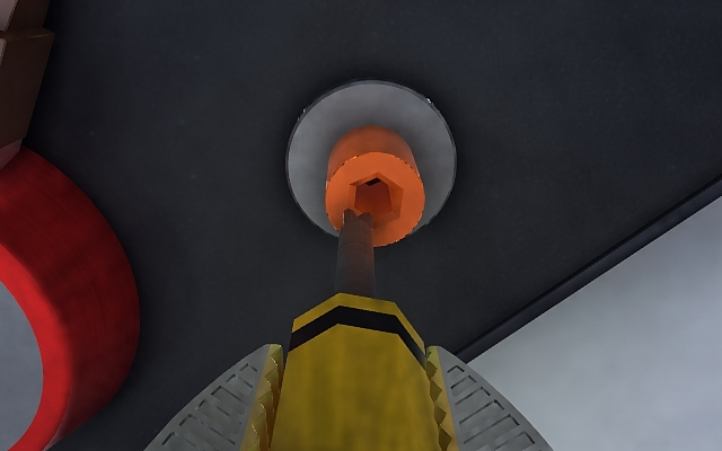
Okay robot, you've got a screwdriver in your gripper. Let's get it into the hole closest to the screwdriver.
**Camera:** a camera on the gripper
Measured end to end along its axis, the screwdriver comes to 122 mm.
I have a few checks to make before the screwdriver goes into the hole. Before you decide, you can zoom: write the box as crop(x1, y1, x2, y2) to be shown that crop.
crop(260, 140, 400, 280)
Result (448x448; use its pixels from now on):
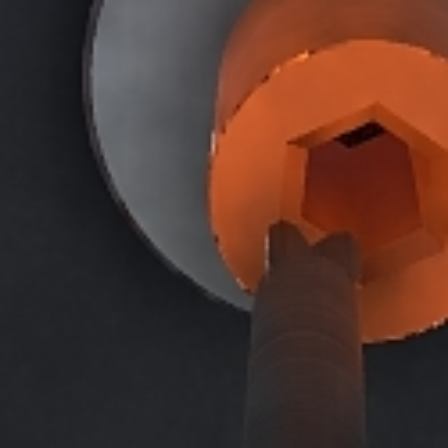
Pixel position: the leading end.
(307, 260)
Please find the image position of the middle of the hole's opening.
(366, 196)
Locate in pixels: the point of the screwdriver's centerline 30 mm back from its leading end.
(304, 411)
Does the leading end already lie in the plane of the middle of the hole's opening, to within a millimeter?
Yes
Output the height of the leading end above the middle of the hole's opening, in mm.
0.3 mm
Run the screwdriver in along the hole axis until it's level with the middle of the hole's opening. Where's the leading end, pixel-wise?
(307, 259)
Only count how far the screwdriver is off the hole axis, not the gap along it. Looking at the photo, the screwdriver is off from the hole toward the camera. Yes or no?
No
